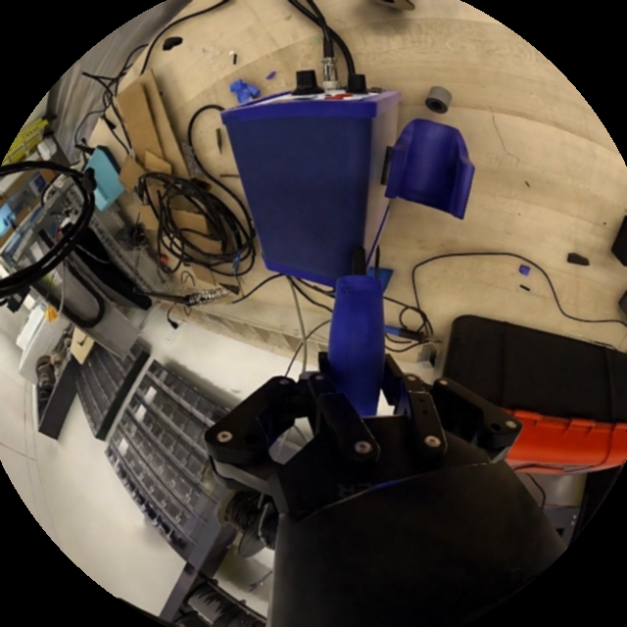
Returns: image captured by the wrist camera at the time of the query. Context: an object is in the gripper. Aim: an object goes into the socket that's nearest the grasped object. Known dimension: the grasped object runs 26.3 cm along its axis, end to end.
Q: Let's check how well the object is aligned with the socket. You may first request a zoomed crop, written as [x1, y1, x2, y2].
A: [270, 50, 530, 310]
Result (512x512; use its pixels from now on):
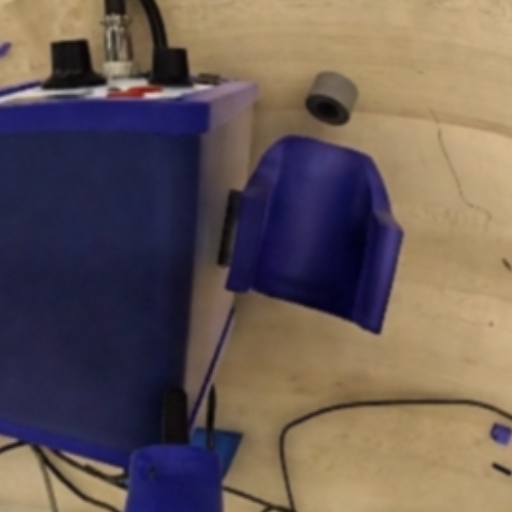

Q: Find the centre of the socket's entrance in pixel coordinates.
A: (327, 110)

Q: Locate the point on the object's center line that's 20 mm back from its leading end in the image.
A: (175, 444)

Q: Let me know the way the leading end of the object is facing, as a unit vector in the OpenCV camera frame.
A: [0.06, -0.99, 0.08]

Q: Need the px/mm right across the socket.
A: 2.6

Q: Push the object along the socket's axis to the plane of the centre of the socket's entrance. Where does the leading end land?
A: (306, 109)

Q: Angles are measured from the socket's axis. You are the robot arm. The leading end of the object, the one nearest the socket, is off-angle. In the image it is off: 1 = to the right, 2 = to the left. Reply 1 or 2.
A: 2

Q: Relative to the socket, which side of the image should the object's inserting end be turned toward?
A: Right

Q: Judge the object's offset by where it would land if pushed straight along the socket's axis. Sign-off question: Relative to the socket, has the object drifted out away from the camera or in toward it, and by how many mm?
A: Out away from the camera, 5.6 mm

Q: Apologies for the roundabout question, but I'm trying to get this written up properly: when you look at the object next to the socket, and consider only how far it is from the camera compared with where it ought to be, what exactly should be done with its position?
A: Move it closer to the camera

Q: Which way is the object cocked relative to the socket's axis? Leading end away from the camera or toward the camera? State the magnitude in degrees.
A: away, 20°

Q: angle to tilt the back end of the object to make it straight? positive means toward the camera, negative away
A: -20°
